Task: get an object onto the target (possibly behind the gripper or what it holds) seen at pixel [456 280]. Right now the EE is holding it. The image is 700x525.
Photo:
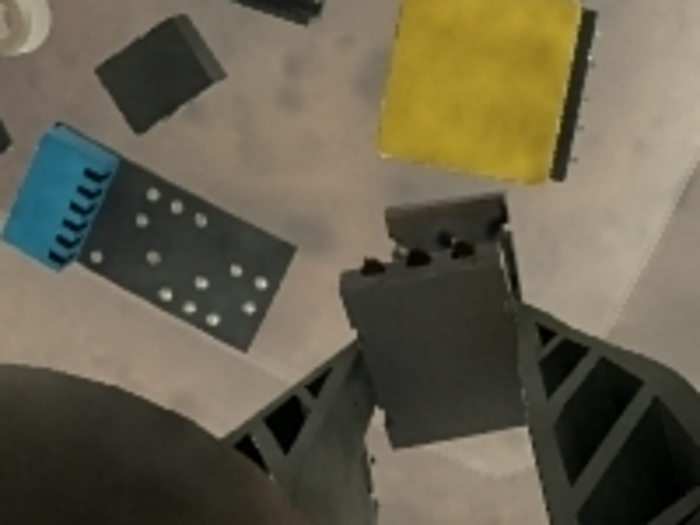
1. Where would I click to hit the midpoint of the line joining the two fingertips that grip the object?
(443, 334)
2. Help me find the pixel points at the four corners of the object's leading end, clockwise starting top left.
(341, 270), (498, 238), (540, 400), (393, 428)
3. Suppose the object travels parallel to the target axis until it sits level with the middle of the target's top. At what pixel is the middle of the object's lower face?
(466, 250)
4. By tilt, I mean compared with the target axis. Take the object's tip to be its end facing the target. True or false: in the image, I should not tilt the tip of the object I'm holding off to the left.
True
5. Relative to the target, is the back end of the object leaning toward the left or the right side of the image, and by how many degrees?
Toward the right side, 8 degrees
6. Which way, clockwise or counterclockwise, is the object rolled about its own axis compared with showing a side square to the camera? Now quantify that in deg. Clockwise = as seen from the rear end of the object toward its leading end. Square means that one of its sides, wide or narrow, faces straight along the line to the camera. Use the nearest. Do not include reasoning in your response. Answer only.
13° counterclockwise
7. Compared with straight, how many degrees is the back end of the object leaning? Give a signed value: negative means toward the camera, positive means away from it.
+14°
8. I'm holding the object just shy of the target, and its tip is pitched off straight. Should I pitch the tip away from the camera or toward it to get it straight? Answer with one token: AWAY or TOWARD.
AWAY
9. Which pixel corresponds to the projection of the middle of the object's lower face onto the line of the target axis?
(432, 376)
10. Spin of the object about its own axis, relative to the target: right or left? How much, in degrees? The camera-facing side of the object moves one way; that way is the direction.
4° left
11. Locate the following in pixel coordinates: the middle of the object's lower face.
(443, 338)
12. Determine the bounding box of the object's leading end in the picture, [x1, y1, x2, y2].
[341, 238, 540, 428]
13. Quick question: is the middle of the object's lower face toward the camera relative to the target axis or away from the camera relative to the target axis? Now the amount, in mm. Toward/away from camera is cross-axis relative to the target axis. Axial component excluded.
5.4 mm toward
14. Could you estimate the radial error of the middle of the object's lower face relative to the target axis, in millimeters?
5.4
